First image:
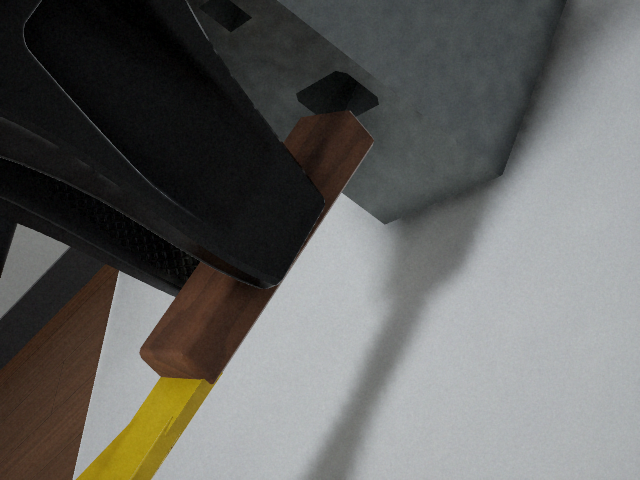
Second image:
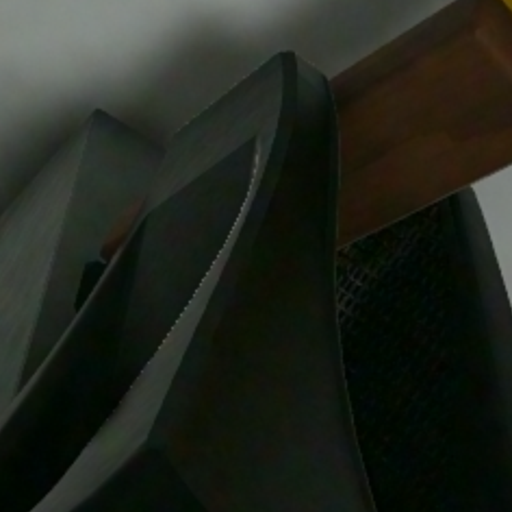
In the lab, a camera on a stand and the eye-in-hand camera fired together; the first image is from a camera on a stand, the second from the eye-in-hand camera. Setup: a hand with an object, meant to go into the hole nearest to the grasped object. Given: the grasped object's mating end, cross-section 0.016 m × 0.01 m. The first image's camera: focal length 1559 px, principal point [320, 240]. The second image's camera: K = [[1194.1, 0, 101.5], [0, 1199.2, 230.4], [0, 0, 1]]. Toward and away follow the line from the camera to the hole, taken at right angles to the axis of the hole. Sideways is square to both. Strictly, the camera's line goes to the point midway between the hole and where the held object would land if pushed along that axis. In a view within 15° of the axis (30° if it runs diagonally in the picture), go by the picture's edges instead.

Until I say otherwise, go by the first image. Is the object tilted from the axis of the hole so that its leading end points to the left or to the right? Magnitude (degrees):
9 degrees right

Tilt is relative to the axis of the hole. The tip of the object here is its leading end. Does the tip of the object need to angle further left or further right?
Further left

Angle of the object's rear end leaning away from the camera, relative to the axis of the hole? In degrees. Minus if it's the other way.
4

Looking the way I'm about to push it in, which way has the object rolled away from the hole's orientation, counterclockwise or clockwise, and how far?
Clockwise, 10°.

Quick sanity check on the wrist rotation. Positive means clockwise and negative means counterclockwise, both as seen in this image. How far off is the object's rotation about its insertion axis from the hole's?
10°

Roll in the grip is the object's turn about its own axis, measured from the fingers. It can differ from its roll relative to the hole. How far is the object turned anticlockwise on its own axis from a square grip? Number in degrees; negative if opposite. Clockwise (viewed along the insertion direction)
-12

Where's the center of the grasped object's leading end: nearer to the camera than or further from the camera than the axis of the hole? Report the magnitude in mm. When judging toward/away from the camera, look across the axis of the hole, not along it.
1.5 mm nearer

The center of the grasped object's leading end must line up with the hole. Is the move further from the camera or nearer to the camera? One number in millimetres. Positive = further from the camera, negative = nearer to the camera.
1.5

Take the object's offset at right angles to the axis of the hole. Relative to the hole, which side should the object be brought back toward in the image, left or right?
Left
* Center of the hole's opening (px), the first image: [337, 99]
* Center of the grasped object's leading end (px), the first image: [340, 126]
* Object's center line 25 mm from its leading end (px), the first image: [276, 219]
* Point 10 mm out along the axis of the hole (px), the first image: [320, 137]
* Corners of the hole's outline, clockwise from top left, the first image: [291, 96], [340, 68], [383, 102], [333, 128]
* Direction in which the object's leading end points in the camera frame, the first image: [0.50, -0.75, 0.43]
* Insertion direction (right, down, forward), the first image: [0.34, -0.80, 0.49]
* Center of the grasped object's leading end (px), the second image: [146, 272]
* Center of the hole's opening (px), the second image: [132, 314]
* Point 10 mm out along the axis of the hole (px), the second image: [173, 279]
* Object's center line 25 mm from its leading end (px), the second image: [275, 200]
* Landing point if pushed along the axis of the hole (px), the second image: [120, 295]
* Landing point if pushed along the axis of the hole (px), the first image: [351, 100]
